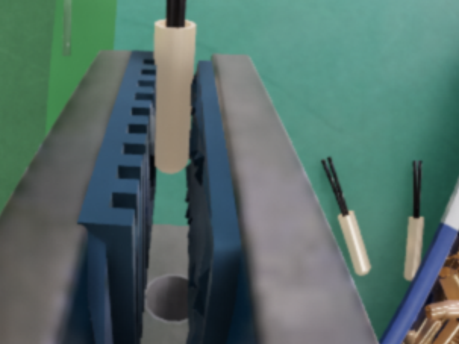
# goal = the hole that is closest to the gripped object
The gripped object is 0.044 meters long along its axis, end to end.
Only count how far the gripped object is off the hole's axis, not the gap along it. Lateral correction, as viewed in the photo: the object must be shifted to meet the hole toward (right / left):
Right
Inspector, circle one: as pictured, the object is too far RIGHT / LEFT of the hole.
Left
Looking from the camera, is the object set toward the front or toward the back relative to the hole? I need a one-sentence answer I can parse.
It is set toward the back.
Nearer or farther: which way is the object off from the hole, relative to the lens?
Farther
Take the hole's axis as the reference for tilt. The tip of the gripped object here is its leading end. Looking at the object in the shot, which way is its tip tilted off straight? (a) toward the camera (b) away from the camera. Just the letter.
a
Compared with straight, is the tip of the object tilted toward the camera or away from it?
The tip is tilted 6° toward the camera.
